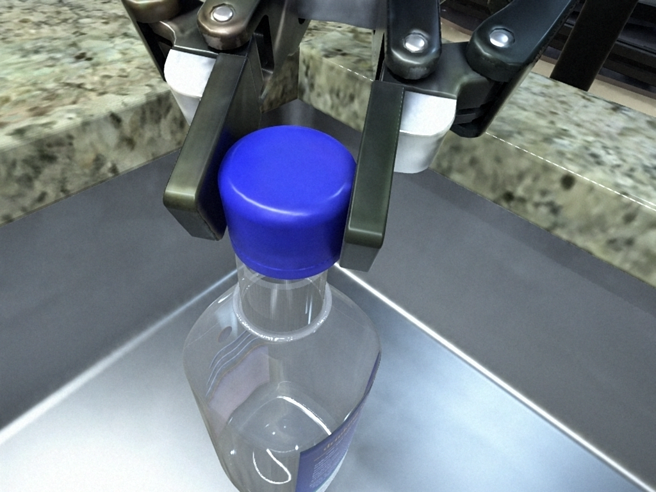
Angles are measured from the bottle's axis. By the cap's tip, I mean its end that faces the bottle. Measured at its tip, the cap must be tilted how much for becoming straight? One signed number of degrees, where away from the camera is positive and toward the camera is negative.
-6°
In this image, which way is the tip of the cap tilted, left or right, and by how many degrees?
Right, 2 degrees
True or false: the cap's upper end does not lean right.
true
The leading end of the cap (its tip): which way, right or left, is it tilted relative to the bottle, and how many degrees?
Right, 2°
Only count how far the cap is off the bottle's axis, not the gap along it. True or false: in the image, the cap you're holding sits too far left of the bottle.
False
